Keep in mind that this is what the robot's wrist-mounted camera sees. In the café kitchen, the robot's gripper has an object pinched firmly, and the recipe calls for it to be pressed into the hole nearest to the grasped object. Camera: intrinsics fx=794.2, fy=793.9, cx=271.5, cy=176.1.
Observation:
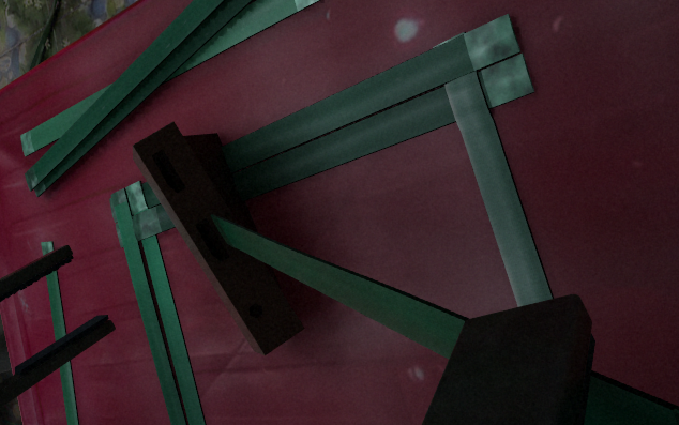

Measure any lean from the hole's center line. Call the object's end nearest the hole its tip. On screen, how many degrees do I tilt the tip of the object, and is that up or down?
11.3°, down
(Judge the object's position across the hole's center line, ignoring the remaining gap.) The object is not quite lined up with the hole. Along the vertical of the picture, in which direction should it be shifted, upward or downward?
Downward
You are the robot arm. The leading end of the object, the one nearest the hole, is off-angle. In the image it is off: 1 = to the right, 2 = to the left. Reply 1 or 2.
2
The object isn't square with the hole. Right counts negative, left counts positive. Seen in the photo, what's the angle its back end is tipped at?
-7.8°
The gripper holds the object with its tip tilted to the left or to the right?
The tip is tilted to the left.
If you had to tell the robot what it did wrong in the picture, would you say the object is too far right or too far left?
I'd say it's too far right.
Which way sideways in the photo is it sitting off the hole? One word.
right
